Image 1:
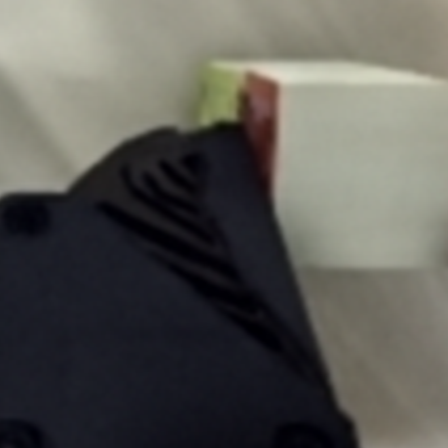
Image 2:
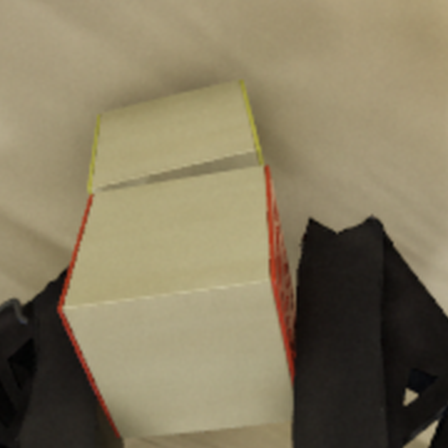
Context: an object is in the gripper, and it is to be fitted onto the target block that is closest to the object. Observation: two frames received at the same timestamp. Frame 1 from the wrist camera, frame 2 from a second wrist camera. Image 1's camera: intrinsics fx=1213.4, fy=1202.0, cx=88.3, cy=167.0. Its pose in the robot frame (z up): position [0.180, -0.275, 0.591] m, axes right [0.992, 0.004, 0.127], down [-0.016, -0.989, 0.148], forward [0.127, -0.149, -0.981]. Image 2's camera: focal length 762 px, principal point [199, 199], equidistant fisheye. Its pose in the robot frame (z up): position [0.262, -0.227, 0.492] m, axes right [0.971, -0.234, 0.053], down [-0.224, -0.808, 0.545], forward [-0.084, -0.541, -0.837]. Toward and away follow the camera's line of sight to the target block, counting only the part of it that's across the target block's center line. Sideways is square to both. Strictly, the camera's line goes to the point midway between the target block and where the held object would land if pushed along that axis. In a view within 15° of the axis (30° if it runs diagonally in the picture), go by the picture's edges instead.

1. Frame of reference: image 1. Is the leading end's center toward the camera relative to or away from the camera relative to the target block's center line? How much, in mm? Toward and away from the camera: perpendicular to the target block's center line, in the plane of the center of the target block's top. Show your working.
Image 1: leading end at [326, 152], target block at [316, 151]
Image 2: leading end at [196, 247], target block at [193, 236]
Let g be the gap along the axis, d the offset away from image 1's camera, and s the offset downward in image 1
s ≈ -0.5 mm
In image 1 it looks 1.6 mm out along the axis: 0.34 g + 0.94 d = 1.6
In image 2 it looks 1.9 mm out along the axis: 0.59 g + 0.18 d + 0.79 s = 1.9
Solving: g = 3.8 mm, d = 0.3 mm
Answer: away, 0.3 mm
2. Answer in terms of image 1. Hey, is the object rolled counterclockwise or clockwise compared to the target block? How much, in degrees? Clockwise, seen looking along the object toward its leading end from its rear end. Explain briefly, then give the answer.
Across its leading end, its midline runs from [322, 232] to [330, 71]
Matched to the target block, that would run from [323, 232] to [328, 71]
So it's rolled about 1° clockwise
Answer: clockwise, 1 degree
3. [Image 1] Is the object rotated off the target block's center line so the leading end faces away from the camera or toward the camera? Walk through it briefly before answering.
If it were straight, the object would be seen about 20° from end-on
It's seen about 15° from end-on
Its rear end leans 20 - 15 = 5° toward the camera, so its leading end points away from the camera
Answer: away
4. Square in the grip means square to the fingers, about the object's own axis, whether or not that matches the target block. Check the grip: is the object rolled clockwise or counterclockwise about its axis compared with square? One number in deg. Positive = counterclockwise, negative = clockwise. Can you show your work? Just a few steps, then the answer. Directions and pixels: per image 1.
Across its leading end, its midline runs from [322, 232] to [330, 71]
Square in the fingers, that would run from [322, 232] to [330, 71]
So it's rolled about 0°
Answer: 0
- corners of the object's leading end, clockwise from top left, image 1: [244, 69], [416, 72], [406, 233], [238, 231]
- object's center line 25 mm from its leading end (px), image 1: [362, 173]
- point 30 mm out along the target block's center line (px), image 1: [377, 177]
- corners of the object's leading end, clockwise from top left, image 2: [89, 192], [268, 163], [294, 297], [135, 318]
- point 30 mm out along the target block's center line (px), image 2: [202, 356]
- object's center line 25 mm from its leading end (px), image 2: [189, 350]
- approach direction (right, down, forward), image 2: [-0.05, -0.54, 0.84]
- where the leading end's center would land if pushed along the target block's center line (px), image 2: [195, 234]
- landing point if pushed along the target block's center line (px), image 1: [319, 149]
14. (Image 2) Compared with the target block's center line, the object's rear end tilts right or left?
left
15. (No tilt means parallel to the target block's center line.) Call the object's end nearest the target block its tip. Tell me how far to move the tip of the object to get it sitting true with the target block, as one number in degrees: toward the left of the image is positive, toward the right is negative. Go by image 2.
6°
